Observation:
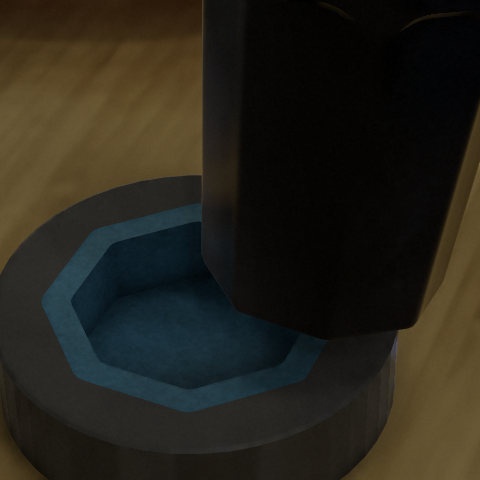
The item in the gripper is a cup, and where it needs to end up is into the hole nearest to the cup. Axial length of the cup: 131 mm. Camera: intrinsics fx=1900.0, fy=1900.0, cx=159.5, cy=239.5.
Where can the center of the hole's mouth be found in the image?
x=193, y=301

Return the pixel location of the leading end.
x=322, y=272

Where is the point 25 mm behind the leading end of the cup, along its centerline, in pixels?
x=337, y=175

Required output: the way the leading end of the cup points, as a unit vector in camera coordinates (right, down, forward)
[-0.08, 0.84, 0.54]

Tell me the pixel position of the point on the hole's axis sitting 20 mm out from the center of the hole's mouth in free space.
x=191, y=236

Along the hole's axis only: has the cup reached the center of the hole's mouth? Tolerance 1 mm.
no

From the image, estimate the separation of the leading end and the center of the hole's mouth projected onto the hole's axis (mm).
20

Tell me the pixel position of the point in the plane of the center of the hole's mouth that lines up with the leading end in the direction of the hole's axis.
x=320, y=337

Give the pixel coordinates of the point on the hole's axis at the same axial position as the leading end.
x=191, y=236

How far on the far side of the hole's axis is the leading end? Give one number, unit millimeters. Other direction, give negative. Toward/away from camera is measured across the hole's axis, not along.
-12

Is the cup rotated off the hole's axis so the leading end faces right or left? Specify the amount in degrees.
6 degrees left

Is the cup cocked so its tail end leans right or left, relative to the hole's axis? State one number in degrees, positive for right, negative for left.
6

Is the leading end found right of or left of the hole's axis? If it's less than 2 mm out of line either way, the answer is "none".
right

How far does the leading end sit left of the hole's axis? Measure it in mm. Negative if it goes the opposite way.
-29

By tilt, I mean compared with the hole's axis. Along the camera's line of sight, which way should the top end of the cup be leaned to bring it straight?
Toward the camera

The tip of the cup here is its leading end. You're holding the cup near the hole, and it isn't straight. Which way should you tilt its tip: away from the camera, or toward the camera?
away

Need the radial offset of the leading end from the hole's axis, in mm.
31
